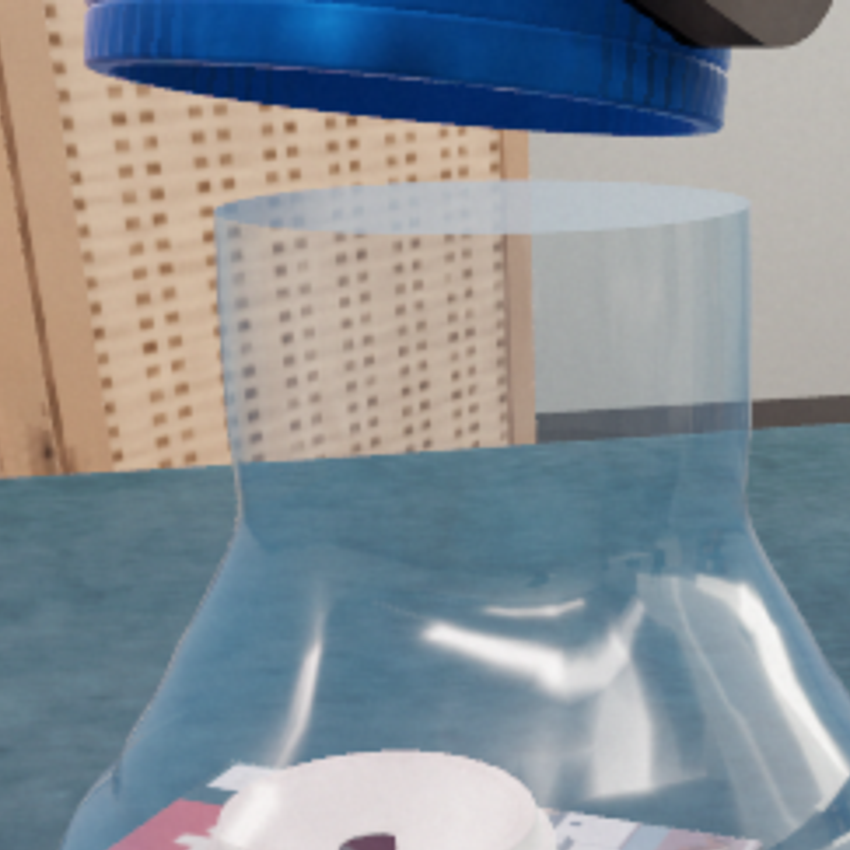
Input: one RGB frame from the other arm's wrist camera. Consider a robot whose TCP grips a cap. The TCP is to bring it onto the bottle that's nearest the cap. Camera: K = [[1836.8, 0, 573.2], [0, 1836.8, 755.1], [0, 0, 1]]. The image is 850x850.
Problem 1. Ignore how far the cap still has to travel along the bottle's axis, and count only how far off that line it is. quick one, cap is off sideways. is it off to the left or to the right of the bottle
to the left
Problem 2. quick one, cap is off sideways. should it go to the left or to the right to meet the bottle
to the right
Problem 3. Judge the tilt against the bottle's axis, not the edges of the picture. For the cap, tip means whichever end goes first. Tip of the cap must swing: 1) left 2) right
2
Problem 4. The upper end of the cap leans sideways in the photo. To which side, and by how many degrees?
Right, 6°
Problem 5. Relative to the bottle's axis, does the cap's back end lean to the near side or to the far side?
Far side
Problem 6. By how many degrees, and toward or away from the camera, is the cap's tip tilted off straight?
7 degrees, toward the camera.
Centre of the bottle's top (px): [483, 201]
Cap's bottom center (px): [409, 103]
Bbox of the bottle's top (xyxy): [214, 175, 751, 234]
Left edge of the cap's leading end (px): [88, 71]
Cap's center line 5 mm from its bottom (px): [414, 20]
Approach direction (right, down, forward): [0.02, 0.92, 0.39]
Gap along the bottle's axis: 5.6 mm
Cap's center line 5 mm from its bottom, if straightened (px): [405, 19]
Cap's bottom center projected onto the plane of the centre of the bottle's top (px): [413, 193]
